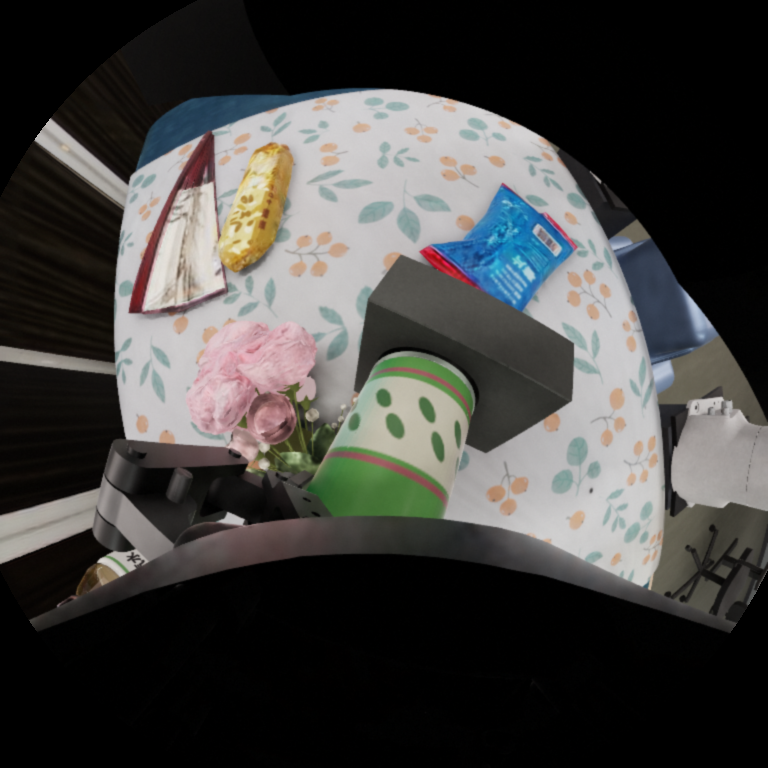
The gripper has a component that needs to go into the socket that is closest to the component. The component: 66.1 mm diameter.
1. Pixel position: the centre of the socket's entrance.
(426, 385)
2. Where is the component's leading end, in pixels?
(421, 393)
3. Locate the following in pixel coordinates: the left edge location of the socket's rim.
(376, 364)
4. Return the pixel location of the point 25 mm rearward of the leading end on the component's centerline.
(408, 426)
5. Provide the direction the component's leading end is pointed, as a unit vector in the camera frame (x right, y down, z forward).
[0.36, -0.70, 0.61]
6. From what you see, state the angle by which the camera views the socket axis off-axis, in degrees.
58.4°
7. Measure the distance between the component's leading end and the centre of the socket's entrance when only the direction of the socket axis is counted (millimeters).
10.3 mm
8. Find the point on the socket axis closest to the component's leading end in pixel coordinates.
(420, 398)
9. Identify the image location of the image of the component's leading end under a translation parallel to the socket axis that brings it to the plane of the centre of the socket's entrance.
(426, 380)
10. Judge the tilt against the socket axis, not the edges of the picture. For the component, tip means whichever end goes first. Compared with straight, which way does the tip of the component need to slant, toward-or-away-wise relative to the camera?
Toward the camera
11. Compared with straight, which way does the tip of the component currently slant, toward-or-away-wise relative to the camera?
Away from the camera
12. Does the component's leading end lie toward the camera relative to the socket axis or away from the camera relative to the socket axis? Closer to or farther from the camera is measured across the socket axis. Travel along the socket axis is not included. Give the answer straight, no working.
toward
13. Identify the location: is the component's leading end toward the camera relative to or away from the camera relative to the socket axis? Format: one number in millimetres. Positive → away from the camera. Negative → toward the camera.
-5.6
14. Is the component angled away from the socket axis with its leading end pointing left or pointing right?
left
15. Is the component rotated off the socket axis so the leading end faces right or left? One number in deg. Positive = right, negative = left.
-1.9
